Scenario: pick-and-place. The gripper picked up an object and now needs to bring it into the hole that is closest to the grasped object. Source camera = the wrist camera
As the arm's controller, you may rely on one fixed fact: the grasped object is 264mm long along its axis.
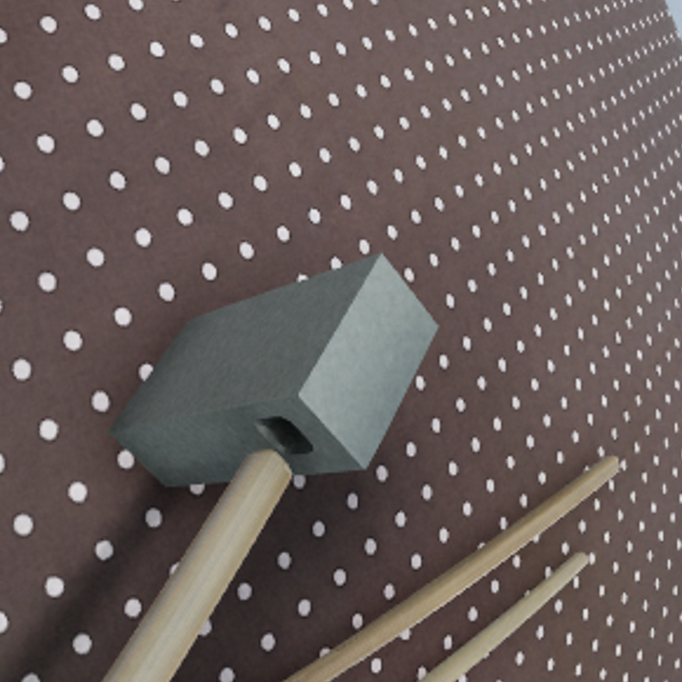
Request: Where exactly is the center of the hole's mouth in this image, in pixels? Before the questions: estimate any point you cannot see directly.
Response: [283, 436]
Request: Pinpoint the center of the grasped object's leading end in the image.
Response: [273, 460]
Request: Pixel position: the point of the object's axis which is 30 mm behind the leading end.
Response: [176, 617]
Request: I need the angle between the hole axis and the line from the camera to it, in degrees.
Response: 61°
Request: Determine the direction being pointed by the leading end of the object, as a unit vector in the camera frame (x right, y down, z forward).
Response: [0.49, -0.67, 0.56]
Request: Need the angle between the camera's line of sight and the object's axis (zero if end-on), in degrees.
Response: 56°
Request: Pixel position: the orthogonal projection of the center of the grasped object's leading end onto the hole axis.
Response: [275, 450]
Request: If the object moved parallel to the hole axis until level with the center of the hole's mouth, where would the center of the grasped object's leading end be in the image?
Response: [281, 446]
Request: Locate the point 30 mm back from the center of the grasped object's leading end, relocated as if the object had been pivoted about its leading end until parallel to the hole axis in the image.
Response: [173, 624]
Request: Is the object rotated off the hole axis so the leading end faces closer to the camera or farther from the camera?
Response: Farther
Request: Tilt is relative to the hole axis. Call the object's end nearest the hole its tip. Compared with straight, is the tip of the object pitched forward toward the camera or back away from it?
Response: The tip is pitched back away from the camera.
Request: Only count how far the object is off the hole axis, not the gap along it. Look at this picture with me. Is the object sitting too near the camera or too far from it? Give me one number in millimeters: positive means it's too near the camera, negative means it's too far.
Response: -3.2 mm
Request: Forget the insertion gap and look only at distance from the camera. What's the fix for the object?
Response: Move it toward the camera.
